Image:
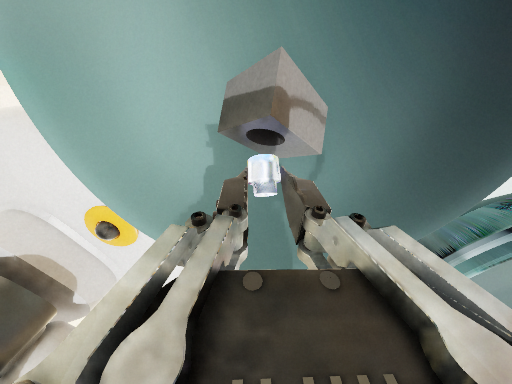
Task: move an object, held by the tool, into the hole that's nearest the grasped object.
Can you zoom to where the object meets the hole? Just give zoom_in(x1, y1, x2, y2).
zoom_in(180, 90, 300, 210)
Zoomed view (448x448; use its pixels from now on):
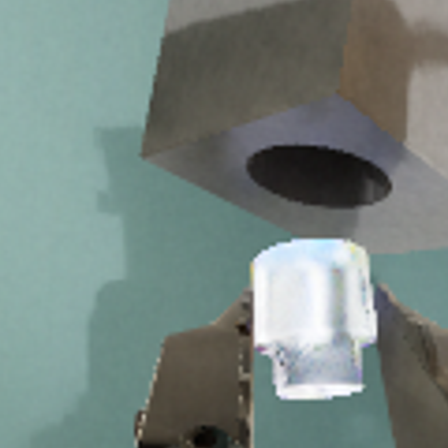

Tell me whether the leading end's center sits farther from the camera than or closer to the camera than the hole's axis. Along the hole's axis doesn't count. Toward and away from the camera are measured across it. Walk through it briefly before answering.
Leading end at (308, 257), hole at (318, 179)
Gap along the axis ≈ 14.2 mm
Pushed straight in, it lands at (320, 186)
Its miss has a component of 6.5 px farther from the camera
Scale that way ≈ 2.08 px/mm
Offset = 6.5 / 2.08 = 3.1 mm
Answer: Farther

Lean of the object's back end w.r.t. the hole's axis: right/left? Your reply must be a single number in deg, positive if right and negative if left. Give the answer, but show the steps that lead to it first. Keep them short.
Leading end at (308, 257)
20 mm back along its center line: (317, 358)
If it were straight, that would be at (291, 359)
The difference has a component of 24.7 px right
At about 5.34 px/mm, that's 24.7 / 5.34 = 4.6 mm
Its back end leans asin(4.6 / 20) = 13° that way, so its leading end points left
Answer: 13

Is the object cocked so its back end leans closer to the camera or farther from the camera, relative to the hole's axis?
Closer

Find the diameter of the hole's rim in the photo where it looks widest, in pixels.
147

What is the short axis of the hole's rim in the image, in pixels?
59

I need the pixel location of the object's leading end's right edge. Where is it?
(365, 254)

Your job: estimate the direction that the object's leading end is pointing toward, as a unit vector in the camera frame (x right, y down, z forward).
[-0.07, -0.98, 0.19]

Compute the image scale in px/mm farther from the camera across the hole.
2.1

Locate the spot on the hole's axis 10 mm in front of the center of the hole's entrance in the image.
(310, 230)

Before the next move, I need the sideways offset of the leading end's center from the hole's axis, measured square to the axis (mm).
3.2
